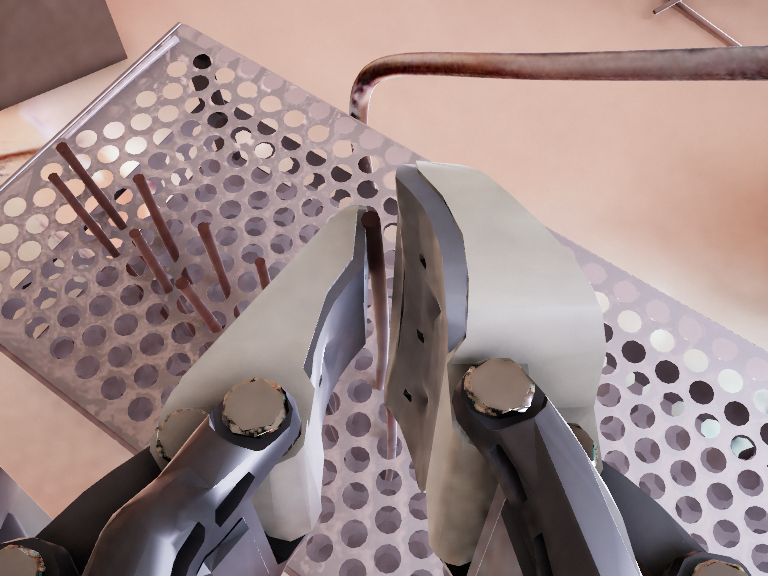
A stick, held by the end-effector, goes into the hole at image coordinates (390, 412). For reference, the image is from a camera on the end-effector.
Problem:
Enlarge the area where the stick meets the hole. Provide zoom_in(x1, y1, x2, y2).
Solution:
zoom_in(330, 300, 460, 430)
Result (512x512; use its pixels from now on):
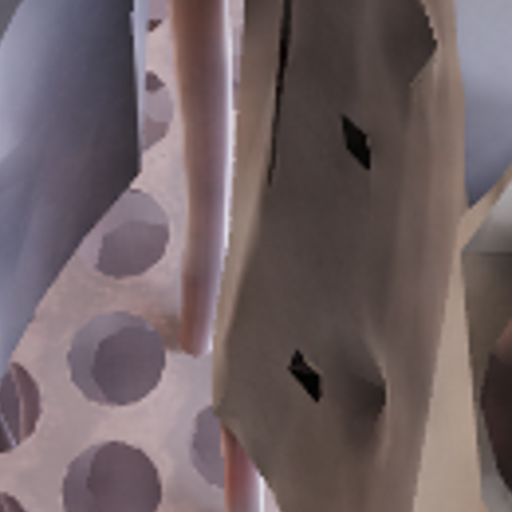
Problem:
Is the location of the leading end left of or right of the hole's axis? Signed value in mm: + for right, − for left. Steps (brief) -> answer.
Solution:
Leading end at [196, 340], hole at [237, 442]
Gap along the axis ≈ 0.8 mm
Pushed straight in, it lands at [196, 342]
Its miss has a component of 41.0 px left
Scale that way ≈ 12.33 px/mm
Offset = 41.0 / 12.33 = 3.3 mm
=> -3.3
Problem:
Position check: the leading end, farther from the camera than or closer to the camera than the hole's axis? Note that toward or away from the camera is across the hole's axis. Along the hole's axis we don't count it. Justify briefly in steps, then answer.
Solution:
Leading end at [196, 340], hole at [237, 442]
Gap along the axis ≈ 0.8 mm
Pushed straight in, it lands at [196, 342]
Its miss has a component of 99.3 px farther from the camera
Scale that way ≈ 12.04 px/mm
Offset = 99.3 / 12.04 = 8.2 mm
=> farther
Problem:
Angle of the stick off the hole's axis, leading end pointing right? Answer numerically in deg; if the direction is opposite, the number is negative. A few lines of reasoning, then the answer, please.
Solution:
Leading end at [196, 340]
50 mm back along its center line: [187, 161]
If it were straight, that would be at [192, 118]
The difference has a component of 5.5 px left
At about 15.5 px/mm, that's 5.5 / 15.5 = 0.4 mm
Its back end leans asin(0.4 / 50) = 0° that way
=> 0
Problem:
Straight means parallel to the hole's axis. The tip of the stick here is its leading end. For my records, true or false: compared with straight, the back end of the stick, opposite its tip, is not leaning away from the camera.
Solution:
True
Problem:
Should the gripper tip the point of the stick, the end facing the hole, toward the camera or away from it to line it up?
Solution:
Toward the camera
